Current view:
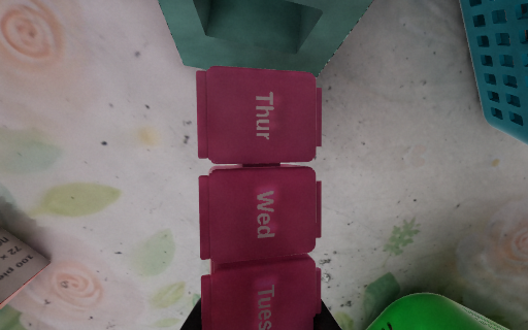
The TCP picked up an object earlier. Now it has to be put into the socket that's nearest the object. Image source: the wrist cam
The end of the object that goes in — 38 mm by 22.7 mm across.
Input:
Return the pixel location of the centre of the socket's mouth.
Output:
[253, 23]
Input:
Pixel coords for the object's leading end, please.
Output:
[256, 79]
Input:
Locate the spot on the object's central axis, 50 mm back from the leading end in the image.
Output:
[259, 227]
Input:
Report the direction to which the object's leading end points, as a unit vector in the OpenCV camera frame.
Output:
[-0.01, -1.00, -0.05]
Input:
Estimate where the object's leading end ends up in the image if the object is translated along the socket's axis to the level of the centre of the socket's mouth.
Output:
[263, 34]
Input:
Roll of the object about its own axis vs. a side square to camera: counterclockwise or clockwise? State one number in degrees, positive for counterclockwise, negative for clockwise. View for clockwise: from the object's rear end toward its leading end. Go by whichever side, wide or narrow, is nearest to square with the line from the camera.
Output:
-11.8
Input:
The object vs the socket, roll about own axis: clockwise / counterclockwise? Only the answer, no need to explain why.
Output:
Clockwise
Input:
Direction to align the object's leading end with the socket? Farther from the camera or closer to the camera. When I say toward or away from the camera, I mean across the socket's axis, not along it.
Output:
Closer
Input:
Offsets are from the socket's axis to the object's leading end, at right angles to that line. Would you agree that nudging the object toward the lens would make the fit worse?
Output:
No
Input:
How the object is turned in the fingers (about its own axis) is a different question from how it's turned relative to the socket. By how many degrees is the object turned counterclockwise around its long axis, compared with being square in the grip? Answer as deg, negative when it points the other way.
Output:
-11.7
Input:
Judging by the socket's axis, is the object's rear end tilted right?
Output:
Yes
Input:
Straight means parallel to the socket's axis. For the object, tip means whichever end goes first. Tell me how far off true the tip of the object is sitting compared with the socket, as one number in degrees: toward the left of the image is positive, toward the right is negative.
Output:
9.9°
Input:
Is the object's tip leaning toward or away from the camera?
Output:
It's leaning toward the camera.
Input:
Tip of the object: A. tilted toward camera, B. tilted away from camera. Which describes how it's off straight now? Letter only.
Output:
A
